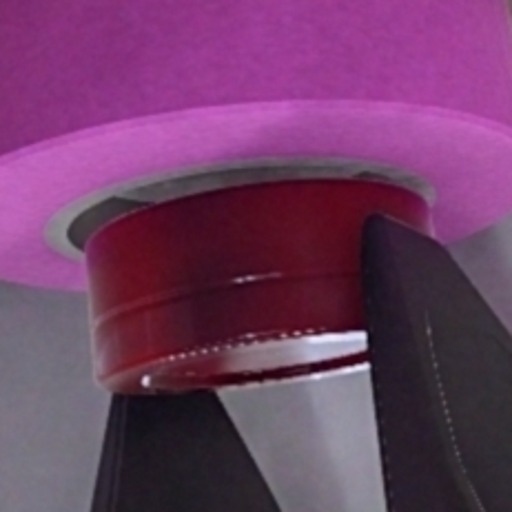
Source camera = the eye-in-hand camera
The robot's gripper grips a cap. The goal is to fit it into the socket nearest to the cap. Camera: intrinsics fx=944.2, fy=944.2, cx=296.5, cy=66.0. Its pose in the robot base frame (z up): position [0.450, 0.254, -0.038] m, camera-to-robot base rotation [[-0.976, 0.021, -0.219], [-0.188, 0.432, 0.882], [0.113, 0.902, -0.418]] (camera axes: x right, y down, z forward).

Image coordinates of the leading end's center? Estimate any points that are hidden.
[259, 232]
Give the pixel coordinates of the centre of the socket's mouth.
[243, 224]
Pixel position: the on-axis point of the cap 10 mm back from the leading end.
[268, 310]
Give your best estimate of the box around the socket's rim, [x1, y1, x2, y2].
[66, 165, 414, 268]
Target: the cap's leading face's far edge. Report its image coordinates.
[261, 270]
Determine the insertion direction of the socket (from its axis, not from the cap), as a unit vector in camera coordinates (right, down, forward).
[-0.11, -0.90, 0.42]
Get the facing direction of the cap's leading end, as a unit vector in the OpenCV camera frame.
[-0.13, -0.90, 0.41]
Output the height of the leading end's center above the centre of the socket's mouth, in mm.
2
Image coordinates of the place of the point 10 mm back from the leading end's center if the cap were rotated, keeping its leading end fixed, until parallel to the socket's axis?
[267, 310]
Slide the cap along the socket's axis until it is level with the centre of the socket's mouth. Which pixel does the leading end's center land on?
[258, 217]
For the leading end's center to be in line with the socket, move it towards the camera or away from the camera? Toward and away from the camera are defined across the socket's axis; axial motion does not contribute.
Away
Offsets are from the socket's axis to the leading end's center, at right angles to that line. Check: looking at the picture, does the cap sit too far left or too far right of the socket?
Too far right
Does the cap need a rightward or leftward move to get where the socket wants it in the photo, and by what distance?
Leftward, 2 mm
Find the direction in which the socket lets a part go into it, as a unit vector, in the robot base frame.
[0.00, 0.00, -1.00]
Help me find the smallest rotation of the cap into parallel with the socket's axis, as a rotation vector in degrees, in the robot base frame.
[0, 1, 0]
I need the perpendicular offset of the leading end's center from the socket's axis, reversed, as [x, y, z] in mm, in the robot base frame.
[1.5, 2.7, 0.0]
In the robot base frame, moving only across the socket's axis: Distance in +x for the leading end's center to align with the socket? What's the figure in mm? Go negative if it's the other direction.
2
